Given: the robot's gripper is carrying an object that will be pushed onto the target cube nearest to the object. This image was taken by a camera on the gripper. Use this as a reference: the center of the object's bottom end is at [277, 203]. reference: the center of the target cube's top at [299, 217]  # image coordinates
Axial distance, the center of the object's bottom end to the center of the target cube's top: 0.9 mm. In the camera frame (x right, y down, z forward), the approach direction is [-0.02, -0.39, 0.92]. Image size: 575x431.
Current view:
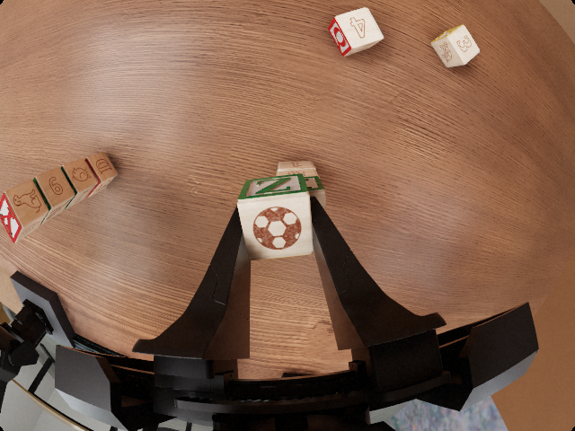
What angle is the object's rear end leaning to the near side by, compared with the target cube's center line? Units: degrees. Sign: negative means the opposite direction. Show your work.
If it were straight, the object would be seen about 20° from end-on
It's seen about 21° from end-on
Its rear end leans 21 - 20 = 1° to the far side, so its leading end points to the near side
So: -1

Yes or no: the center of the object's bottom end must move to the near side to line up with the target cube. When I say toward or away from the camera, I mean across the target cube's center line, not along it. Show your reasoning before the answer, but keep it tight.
Leading end at [277, 203], target cube at [299, 217]
Gap along the axis ≈ 0.9 mm
Pushed straight on, it lands at [277, 202]
Its miss has a component of 16.0 px to the near side
Scale that way ≈ 1.72 px/mm
Offset = 16.0 / 1.72 = 9.3 mm
So: No

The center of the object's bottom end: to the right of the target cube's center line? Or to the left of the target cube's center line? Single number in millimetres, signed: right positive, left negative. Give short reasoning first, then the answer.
Leading end at [277, 203], target cube at [299, 217]
Gap along the axis ≈ 0.9 mm
Pushed straight on, it lands at [277, 202]
Its miss has a component of 21.1 px left
Scale that way ≈ 1.86 px/mm
Offset = 21.1 / 1.86 = 11.3 mm
So: -11.3
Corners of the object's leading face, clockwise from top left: [245, 179], [303, 172], [307, 225], [254, 230]
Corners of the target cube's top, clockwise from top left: [269, 193], [326, 188], [327, 238], [275, 243]
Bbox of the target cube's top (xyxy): [269, 188, 327, 243]
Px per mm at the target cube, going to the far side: 1.7
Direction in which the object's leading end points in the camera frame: [-0.02, -0.41, 0.91]
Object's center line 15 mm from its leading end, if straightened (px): [277, 214]
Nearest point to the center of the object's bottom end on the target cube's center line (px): [300, 217]
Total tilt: 1 degree
